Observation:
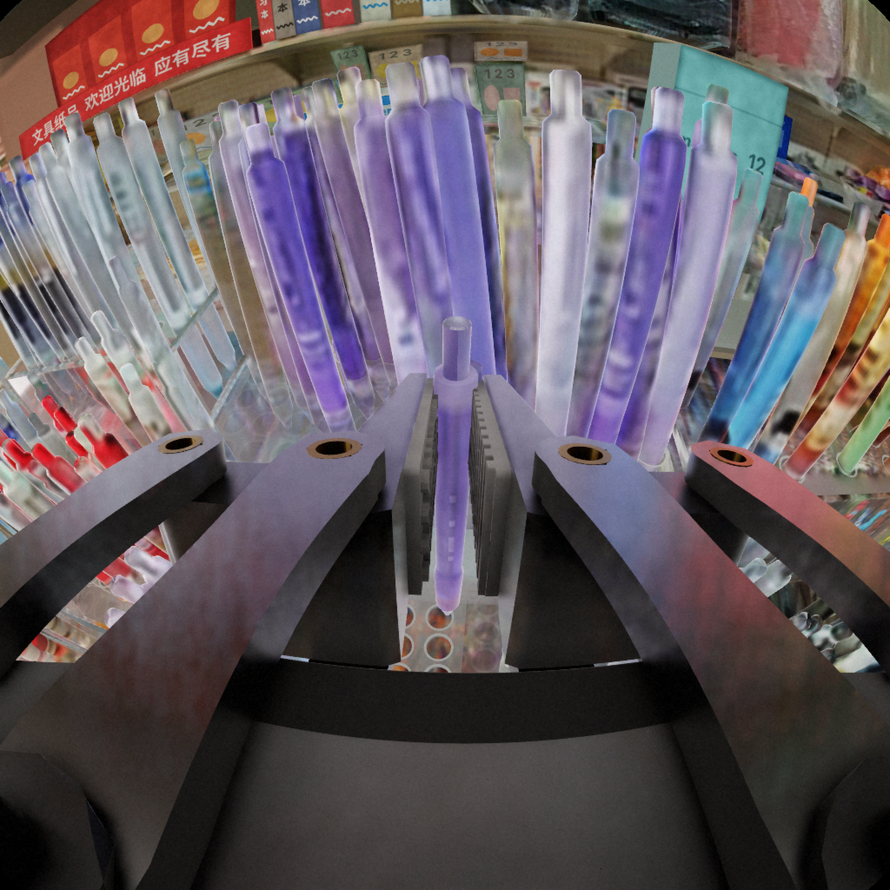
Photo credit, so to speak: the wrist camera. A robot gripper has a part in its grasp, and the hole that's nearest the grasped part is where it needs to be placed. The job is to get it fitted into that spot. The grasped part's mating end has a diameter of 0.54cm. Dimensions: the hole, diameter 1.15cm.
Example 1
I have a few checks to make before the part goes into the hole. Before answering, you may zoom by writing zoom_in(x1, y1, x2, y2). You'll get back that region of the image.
zoom_in(390, 560, 490, 660)
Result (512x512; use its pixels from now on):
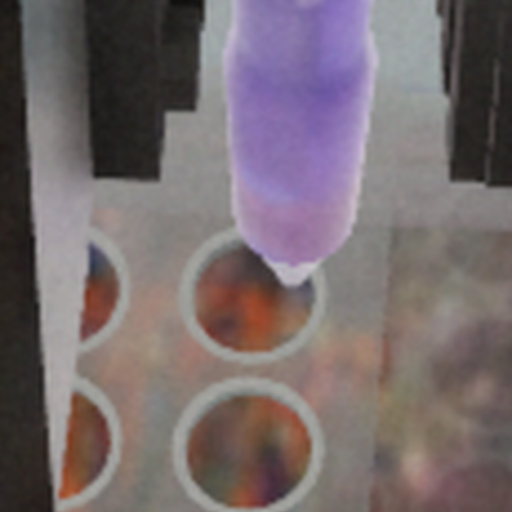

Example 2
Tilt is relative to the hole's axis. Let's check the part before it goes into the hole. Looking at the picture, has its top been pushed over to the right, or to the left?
Right

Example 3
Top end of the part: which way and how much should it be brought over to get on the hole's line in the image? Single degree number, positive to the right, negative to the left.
-4.6°

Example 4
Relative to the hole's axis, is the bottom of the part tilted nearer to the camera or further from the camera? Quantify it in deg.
nearer, 6.2°
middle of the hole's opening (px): [252, 293]
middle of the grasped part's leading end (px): [291, 281]
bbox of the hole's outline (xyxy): [190, 235, 315, 352]
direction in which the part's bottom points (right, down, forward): [-0.01, 0.71, 0.70]
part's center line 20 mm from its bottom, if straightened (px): [281, 217]
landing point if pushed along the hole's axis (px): [293, 293]
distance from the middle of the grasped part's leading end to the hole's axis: 4 mm
